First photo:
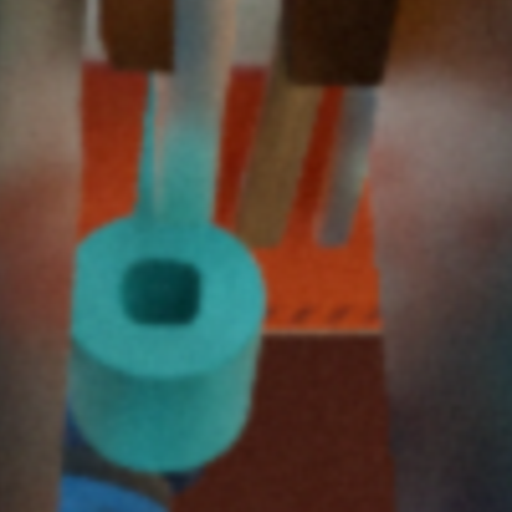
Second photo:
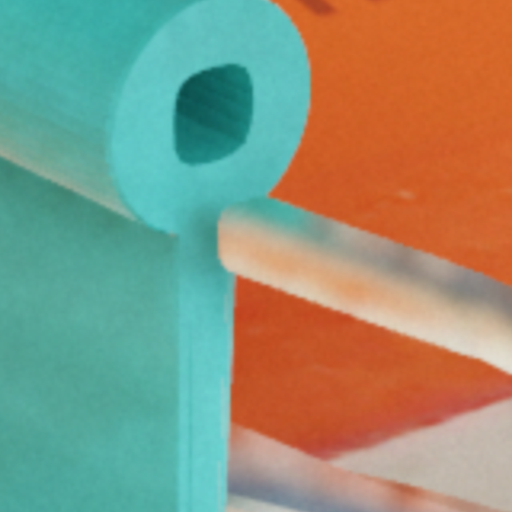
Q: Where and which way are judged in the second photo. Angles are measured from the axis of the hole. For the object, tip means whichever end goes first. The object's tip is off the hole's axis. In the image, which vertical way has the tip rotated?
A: Down
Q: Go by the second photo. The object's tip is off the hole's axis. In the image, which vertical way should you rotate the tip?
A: Up
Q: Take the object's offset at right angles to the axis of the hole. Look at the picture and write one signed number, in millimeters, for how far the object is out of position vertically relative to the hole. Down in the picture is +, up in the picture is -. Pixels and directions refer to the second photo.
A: +6.7 mm
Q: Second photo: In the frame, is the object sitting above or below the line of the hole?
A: Below
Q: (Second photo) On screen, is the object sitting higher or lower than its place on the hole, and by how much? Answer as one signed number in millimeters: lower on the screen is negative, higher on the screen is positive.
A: -6.7 mm
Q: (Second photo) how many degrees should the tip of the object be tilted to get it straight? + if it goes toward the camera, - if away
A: +3°
